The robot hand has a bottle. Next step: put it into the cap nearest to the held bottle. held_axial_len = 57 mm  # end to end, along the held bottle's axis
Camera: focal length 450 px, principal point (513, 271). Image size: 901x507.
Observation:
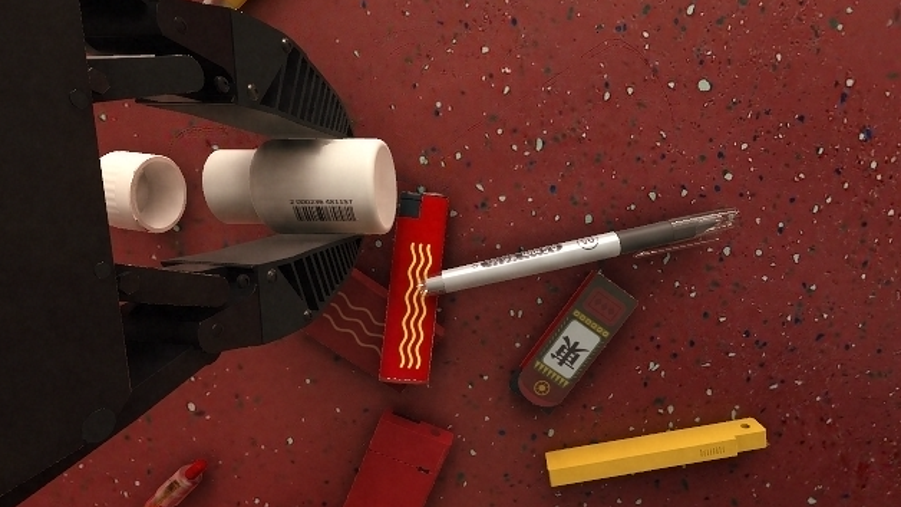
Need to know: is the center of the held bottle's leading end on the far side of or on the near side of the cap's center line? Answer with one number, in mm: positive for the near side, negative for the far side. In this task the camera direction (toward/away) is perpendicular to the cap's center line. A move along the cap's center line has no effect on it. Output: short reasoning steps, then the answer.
Leading end at (226, 187), cap at (160, 194)
Gap along the axis ≈ 34.7 mm
Pushed straight in, it lands at (127, 174)
Its miss has a component of 33.7 px to the near side
Scale that way ≈ 2.1 px/mm
Offset = 33.7 / 2.1 = 16.0 mm
Final answer: 16.0
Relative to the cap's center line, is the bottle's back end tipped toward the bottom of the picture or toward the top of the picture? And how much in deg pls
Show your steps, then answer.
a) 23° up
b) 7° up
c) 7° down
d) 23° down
Leading end at (226, 187)
50 mm back along its center line: (366, 187)
If it were straight, that would be at (366, 205)
The difference has a component of 17.4 px toward the top of the picture
At about 2.77 px/mm, that's 17.4 / 2.77 = 6.3 mm
Its back end leans asin(6.3 / 50) = 7° that way, so its leading end points toward the bottom of the picture
Final answer: b
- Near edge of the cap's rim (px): (133, 191)
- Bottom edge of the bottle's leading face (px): (228, 223)
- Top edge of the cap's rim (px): (162, 160)
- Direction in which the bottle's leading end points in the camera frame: [-1.00, 0.00, -0.01]
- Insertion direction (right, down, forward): [-0.99, -0.12, -0.05]
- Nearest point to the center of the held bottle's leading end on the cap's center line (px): (250, 206)
